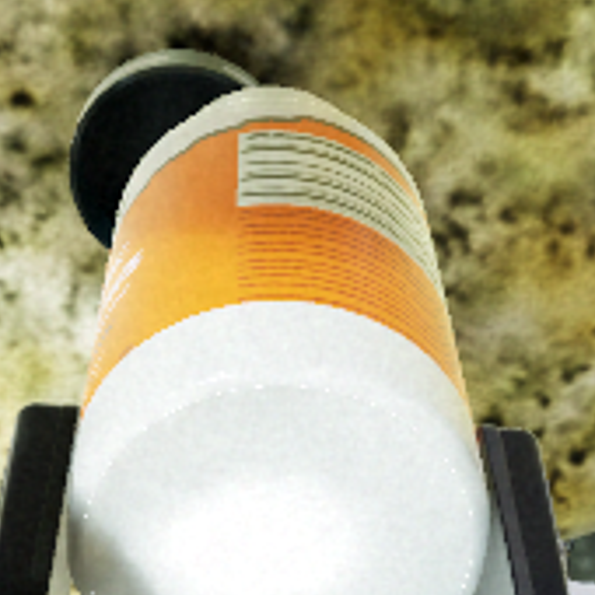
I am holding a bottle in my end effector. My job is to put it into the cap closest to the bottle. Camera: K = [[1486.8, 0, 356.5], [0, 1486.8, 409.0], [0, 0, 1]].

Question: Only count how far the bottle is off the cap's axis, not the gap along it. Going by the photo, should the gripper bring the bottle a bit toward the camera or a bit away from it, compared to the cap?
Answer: A bit away from the camera, 1.1 mm.

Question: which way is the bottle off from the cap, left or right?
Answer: right

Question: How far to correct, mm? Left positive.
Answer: 16.0 mm

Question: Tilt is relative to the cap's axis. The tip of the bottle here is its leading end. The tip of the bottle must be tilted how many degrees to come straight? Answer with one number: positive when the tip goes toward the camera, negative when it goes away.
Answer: -6°

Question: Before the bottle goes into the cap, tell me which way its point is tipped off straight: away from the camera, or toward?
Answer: Toward

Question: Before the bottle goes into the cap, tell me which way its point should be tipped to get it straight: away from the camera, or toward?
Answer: Away
